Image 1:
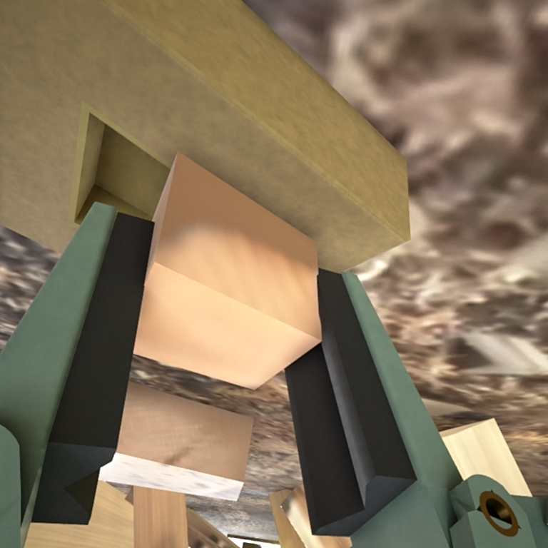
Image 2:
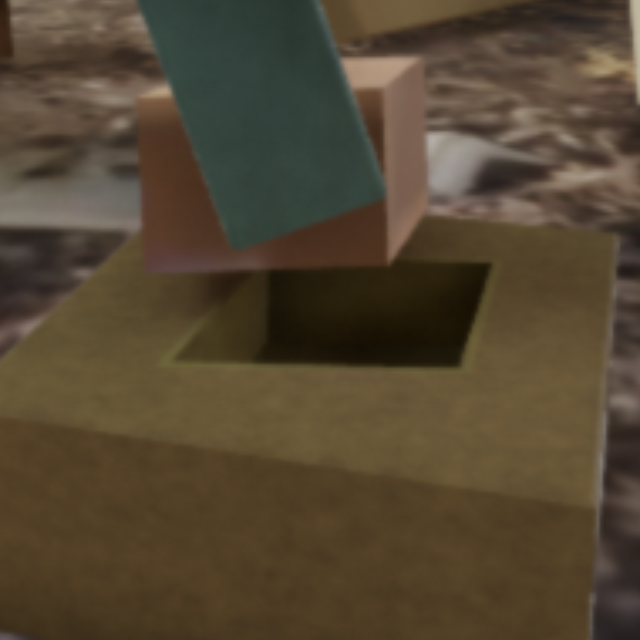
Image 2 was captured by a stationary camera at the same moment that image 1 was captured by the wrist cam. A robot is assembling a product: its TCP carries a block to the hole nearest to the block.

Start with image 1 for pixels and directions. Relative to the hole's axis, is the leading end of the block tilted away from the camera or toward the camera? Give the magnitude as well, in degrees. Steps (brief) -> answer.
Leading end at (226, 244)
20 mm back along its center line: (219, 317)
If it were straight, that would be at (208, 316)
The difference has a component of 1.9 px toward the camera
At about 2.17 px/mm, that's 1.9 / 2.17 = 0.9 mm
Its tail end leans asin(0.9 / 20) = 3° that way, so its leading end points away from the camera
Answer: away, 3°
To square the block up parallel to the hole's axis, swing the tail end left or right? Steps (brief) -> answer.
Leading end at (226, 244)
20 mm back along its center line: (219, 317)
If it were straight, that would be at (208, 316)
The difference has a component of 10.2 px right
At about 4.62 px/mm, that's 10.2 / 4.62 = 2.2 mm
Its tail end leans asin(2.2 / 20) = 6° that way, so its leading end points left
Answer: left
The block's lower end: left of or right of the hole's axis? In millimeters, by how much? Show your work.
Leading end at (226, 244), hole at (158, 220)
Gap along the axis ≈ 4.6 mm
Pushed straight in, it lands at (230, 230)
Its miss has a component of 71.7 px right
Scale that way ≈ 4.1 px/mm
Offset = 71.7 / 4.1 = 17.5 mm
Answer: right, 17.5 mm
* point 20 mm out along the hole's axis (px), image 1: (133, 287)
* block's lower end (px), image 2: (297, 237)
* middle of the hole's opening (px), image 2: (345, 307)
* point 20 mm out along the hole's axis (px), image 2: (348, 177)
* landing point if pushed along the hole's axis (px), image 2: (297, 264)
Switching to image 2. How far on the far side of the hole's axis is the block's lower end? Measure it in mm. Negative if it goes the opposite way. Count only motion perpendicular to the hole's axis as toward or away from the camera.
16.6
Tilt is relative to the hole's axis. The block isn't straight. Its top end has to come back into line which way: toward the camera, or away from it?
toward
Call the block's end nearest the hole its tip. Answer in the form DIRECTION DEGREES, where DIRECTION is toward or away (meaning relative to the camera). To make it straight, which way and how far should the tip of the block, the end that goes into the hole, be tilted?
away 6
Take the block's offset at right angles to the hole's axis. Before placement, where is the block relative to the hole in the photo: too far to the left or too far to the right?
It's too far to the left.
